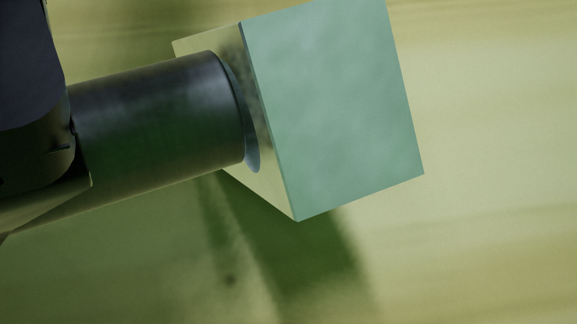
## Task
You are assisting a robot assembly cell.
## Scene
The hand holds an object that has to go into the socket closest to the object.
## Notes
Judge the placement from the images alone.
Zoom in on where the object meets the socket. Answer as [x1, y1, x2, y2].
[60, 0, 350, 290]
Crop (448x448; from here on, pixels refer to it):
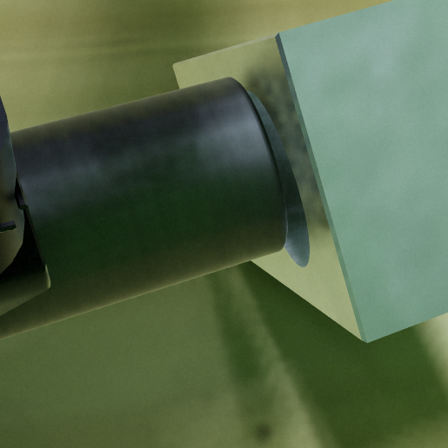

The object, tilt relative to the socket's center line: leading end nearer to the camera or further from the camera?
further

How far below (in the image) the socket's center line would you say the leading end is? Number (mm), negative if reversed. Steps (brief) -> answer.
Leading end at (255, 164), socket at (274, 180)
Gap along the axis ≈ 2.5 mm
Pushed straight in, it lands at (268, 160)
Its miss has a component of 20.9 px toward the top of the picture
Scale that way ≈ 5.63 px/mm
Offset = 20.9 / 5.63 = 3.7 mm
So: -3.7

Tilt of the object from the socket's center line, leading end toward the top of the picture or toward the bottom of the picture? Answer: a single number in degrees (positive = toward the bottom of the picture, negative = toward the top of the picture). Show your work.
Leading end at (255, 164)
30 mm back along its center line: (87, 212)
If it were straight, that would be at (88, 217)
The difference has a component of 4.7 px toward the top of the picture
At about 5.96 px/mm, that's 4.7 / 5.96 = 0.8 mm
Its tail end leans asin(0.8 / 30) = 2° that way, so its leading end points toward the bottom of the picture
So: 2
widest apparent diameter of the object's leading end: 181 px
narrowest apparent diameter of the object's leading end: 40 px
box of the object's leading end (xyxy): [224, 75, 288, 250]
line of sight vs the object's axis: 77°
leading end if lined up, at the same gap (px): (261, 184)
